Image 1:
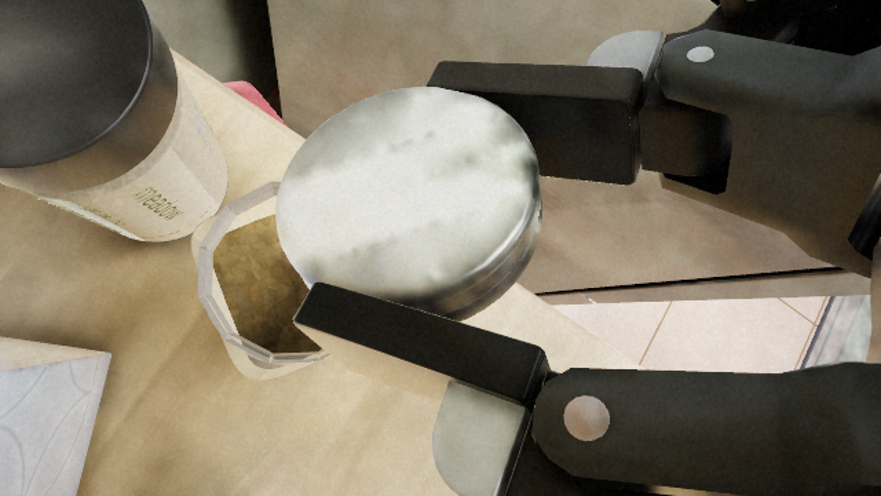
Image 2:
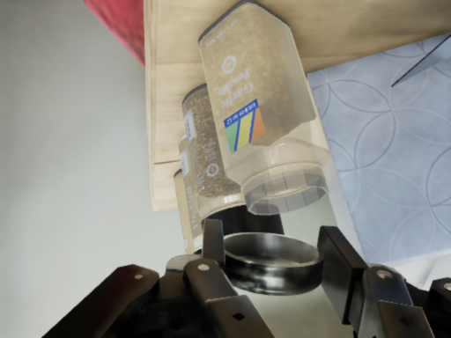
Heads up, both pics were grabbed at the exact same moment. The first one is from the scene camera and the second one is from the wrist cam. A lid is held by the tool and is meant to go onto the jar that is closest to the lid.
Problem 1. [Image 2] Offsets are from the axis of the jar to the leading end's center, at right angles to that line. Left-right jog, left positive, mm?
-12.2 mm
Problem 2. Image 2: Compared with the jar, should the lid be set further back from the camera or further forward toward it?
Further back
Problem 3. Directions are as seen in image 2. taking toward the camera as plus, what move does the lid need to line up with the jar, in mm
-18.9 mm
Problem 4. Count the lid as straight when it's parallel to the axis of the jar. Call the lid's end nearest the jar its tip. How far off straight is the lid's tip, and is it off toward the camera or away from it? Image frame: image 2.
28°, toward the camera
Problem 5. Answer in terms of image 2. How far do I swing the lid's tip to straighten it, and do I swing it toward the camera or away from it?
28°, away from the camera
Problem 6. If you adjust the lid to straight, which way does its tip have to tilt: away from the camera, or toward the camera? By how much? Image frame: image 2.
Away from the camera, 28 degrees
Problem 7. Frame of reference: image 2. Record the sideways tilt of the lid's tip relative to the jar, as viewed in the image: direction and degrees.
Right, 19°
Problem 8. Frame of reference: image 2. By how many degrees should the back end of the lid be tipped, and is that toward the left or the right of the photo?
19°, toward the right.
